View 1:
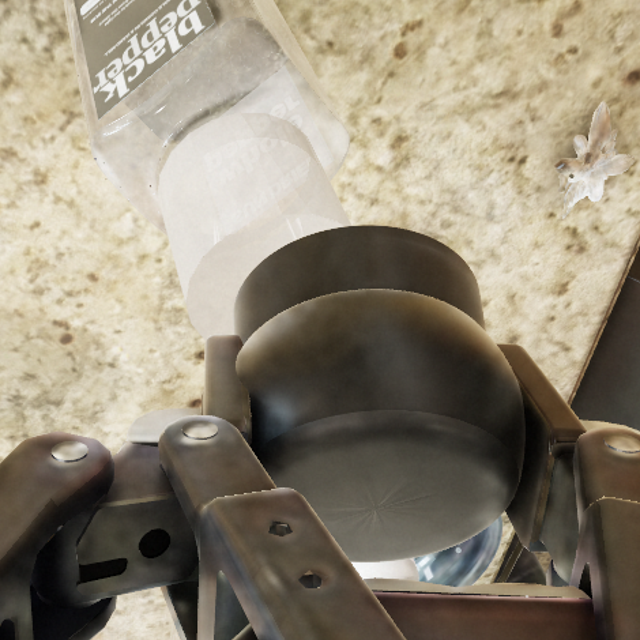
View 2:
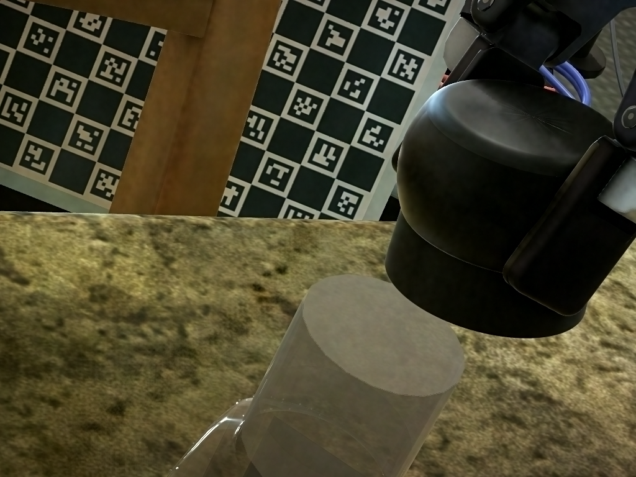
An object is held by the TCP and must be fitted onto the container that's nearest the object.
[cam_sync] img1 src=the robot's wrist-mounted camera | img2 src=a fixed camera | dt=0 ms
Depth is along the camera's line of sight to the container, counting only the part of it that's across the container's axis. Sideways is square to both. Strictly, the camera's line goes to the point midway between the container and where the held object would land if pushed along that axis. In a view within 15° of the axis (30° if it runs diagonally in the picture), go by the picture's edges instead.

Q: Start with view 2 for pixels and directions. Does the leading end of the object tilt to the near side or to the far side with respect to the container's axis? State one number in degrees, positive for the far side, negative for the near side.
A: -5

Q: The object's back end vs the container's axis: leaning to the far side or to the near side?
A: far side

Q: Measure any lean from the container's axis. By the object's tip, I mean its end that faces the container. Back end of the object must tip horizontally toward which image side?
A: Right

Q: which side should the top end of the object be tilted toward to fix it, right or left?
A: right

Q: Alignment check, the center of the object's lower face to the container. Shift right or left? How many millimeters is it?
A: 15 mm left

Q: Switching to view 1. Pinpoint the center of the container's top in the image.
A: (277,289)

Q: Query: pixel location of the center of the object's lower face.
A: (354,314)

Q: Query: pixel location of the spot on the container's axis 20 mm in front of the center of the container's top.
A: (301,352)

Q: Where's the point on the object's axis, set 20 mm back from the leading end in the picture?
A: (363,395)

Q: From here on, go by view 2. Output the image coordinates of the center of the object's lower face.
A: (484,284)

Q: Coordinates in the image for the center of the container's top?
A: (384,333)

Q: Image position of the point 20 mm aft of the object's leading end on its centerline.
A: (506,208)

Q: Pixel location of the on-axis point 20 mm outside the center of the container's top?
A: (417,271)

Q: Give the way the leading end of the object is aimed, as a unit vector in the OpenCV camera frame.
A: [-0.21, 0.87, 0.45]

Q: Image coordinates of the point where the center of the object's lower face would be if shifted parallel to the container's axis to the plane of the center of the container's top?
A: (443,358)

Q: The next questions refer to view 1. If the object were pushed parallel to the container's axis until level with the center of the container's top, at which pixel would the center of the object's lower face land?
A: (320,240)

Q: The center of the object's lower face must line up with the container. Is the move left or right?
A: left

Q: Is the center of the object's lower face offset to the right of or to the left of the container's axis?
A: right
